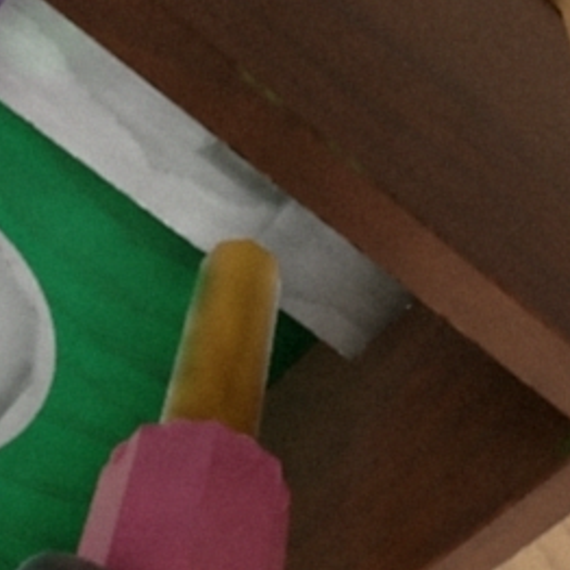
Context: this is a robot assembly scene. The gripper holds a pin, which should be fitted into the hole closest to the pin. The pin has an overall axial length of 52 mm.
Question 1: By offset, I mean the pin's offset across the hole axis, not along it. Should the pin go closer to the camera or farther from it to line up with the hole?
Closer

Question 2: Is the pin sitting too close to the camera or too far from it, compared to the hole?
Too far

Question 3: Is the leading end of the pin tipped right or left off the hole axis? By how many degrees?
1° right

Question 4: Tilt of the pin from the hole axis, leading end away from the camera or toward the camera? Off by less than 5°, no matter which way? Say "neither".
neither

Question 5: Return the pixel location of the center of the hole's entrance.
[269, 145]

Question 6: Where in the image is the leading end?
[244, 255]

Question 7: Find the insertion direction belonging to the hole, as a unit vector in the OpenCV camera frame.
[0.07, -0.67, 0.74]

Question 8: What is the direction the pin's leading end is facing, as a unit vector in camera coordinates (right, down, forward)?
[0.08, -0.67, 0.74]

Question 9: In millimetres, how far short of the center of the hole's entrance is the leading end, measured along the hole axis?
12.7 mm

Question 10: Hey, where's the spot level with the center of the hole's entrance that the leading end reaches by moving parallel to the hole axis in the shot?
[257, 181]

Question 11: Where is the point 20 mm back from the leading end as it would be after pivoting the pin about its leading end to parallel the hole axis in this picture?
[218, 403]
